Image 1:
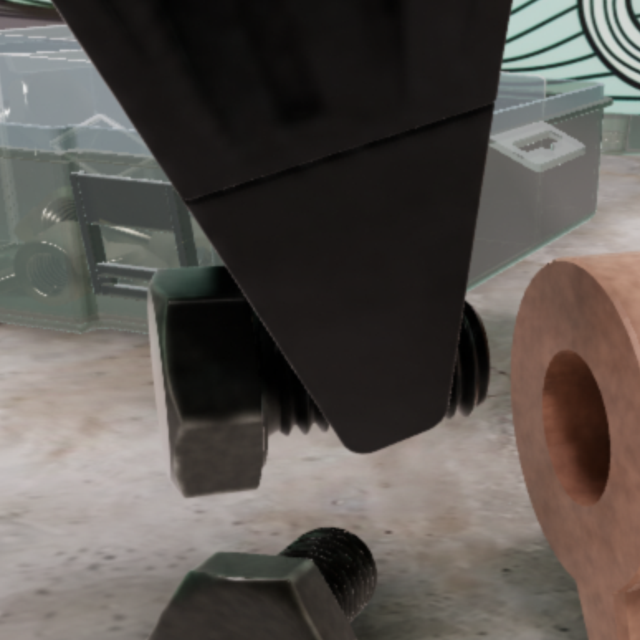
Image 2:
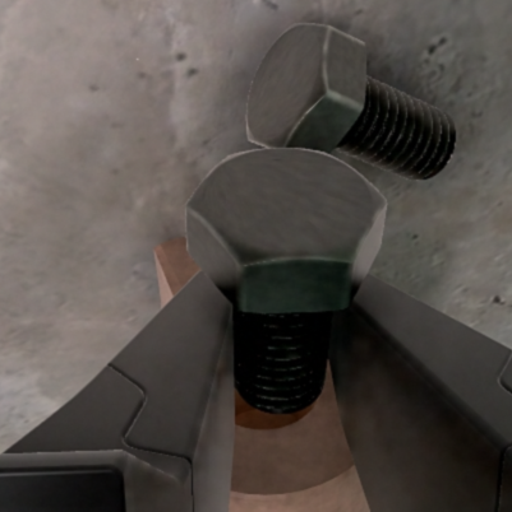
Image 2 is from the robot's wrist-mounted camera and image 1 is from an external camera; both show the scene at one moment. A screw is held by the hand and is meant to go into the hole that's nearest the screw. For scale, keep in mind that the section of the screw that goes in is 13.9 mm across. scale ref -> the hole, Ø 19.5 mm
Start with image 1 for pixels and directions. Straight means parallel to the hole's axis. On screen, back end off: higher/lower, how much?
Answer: Higher, 2°

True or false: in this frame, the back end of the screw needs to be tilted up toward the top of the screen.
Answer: False

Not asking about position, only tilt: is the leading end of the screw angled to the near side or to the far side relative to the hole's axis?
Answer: Near side

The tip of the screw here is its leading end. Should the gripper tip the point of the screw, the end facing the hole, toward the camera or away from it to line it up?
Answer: Away from it

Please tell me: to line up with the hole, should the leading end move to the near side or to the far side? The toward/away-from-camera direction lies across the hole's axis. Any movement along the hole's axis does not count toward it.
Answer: Far side

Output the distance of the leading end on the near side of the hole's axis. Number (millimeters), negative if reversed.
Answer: 2.2
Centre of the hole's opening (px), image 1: (574, 428)
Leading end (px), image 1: (474, 356)
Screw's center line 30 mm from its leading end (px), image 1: (198, 380)
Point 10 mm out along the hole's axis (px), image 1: (498, 440)
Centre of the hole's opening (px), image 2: (262, 378)
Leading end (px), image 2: (278, 378)
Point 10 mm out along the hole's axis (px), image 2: (260, 336)
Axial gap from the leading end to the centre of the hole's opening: 12.2 mm
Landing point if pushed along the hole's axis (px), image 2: (279, 431)
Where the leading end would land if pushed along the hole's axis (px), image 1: (569, 344)

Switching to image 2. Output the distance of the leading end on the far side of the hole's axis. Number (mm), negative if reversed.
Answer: -10.1

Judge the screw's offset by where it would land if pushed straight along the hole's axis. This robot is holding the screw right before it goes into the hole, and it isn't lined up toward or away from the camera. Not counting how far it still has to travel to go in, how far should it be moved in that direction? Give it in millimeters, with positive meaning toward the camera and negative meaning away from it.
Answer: -10.1 mm

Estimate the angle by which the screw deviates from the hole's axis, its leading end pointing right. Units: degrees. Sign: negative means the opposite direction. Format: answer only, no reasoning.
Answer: -3

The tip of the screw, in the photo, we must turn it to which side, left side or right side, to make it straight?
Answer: right
